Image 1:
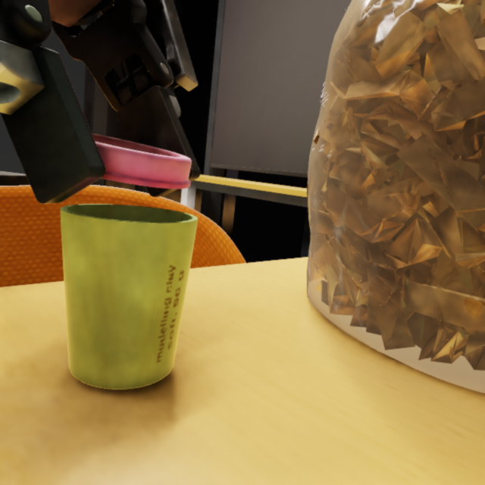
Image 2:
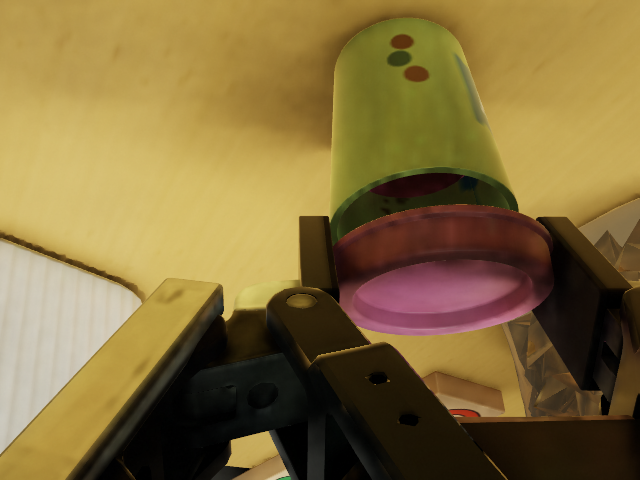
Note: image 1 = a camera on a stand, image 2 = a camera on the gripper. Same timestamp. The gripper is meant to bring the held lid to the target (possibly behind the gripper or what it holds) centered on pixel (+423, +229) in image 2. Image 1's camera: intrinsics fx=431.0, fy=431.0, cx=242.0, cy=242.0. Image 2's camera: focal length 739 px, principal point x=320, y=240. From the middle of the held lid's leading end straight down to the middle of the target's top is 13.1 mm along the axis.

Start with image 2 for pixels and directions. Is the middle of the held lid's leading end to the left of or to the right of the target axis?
Right

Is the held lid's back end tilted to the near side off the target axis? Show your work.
Leading end at x=436, y=259
10 mm back along its center line: x=441, y=301
If it were straight, that would be at x=443, y=298
The difference has a component of 3.0 px to the far side
At about 2.32 px/mm, that's 3.0 / 2.32 = 1.3 mm
Its back end leans asin(1.3 / 10) = 7° that way, so its leading end points to the near side
Answer: No

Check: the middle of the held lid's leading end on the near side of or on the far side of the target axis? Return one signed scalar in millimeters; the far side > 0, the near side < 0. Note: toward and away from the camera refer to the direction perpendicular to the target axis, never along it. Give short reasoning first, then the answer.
Image 2: leading end at x=436, y=259, target at x=423, y=229
Image 1: leading end at x=118, y=171, target at x=131, y=212
Let g be the gap along the axis, d the offset away from image 2's camera, and s the offset to the right in image 2
s ≈ 2.0 mm
In image 2 it looks 7.0 mm out along the axis: 0.82 g + 0.57 d = 7.0
In image 1 it looks -5.2 mm across the axis (right is positive): 0.92 d + 0.4 s = -5.2
Solving: g = 13.1 mm, d = -6.5 mm
Answer: -6.5

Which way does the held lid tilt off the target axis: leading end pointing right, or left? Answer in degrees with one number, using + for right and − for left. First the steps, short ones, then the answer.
Leading end at x=436, y=259
10 mm back along its center line: x=441, y=301
If it were straight, that would be at x=443, y=298
The difference has a component of 1.8 px left
At about 4.76 px/mm, that's 1.8 / 4.76 = 0.4 mm
Its back end leans asin(0.4 / 10) = 2° that way, so its leading end points right
Answer: 2
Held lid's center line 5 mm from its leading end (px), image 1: x=121, y=156
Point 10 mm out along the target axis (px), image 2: x=428, y=264
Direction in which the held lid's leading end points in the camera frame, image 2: [-0.03, -0.89, 0.46]
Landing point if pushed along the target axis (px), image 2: x=429, y=211
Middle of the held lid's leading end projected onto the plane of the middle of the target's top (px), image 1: x=116, y=209

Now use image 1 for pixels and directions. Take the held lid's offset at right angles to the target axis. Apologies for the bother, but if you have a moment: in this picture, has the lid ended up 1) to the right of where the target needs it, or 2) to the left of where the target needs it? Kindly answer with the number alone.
2

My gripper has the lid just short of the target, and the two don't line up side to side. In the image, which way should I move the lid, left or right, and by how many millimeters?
Right, 5.1 mm
